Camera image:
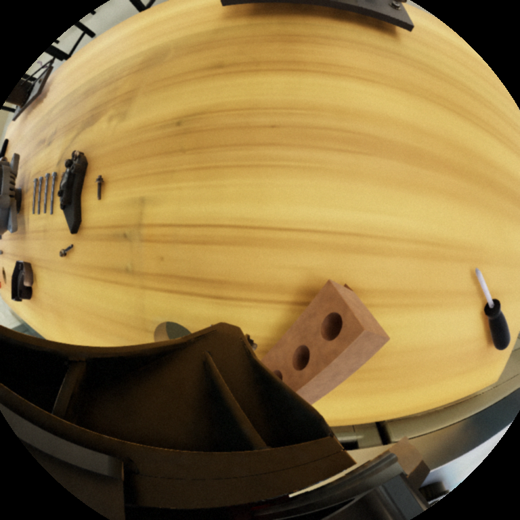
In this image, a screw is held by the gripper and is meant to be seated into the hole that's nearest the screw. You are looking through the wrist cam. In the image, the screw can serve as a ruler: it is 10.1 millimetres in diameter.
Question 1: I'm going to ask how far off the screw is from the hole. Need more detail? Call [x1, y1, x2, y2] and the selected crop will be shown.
[230, 310, 330, 410]
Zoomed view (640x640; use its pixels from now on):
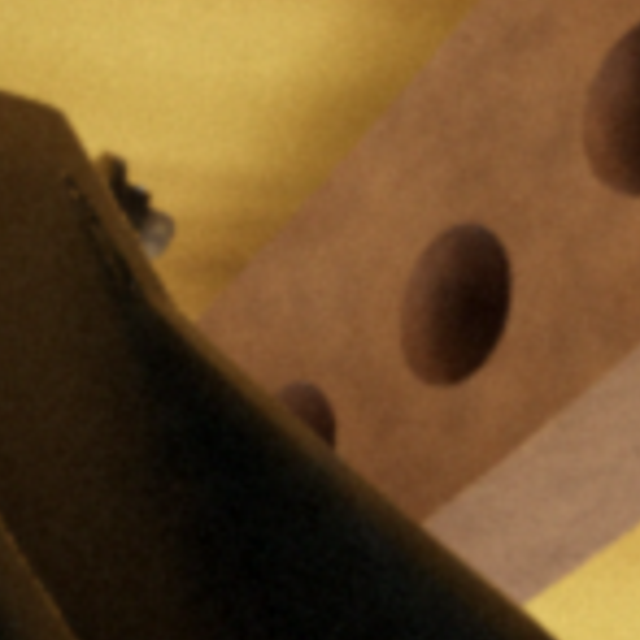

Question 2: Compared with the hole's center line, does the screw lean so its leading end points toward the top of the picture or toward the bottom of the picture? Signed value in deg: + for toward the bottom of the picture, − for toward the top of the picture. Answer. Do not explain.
6.8

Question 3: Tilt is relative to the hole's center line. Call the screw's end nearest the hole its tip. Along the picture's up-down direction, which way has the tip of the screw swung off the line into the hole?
Downward
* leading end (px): (165, 238)
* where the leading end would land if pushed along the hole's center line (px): (417, 299)
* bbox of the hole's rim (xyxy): [398, 222, 512, 387]
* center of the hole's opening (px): (453, 304)

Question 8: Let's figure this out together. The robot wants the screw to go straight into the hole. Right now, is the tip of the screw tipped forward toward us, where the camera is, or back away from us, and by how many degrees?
Forward toward us, 7.4 degrees.
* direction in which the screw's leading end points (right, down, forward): [0.87, 0.47, 0.15]

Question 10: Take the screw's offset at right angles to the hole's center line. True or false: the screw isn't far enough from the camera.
False
